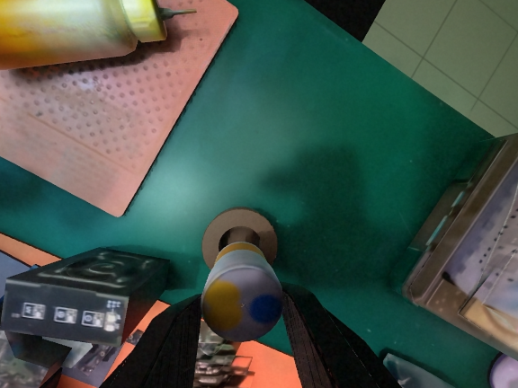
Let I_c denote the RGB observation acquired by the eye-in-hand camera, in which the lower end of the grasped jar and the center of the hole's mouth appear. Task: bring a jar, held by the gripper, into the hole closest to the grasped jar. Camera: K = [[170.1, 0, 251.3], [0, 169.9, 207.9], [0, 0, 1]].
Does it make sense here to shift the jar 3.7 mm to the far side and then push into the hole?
No. That move goes the wrong way. Move the jar 3.7 mm to the near side. Then push it straight in.
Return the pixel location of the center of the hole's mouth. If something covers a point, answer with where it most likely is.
(240, 246)
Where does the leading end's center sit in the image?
(240, 265)
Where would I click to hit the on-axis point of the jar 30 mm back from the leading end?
(241, 292)
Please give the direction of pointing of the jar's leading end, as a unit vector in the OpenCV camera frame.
[-0.07, -0.07, 0.99]
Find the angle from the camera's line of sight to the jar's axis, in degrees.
23°
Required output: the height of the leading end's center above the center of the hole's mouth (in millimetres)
25.0 mm
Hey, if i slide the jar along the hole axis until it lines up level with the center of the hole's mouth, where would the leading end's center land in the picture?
(240, 251)
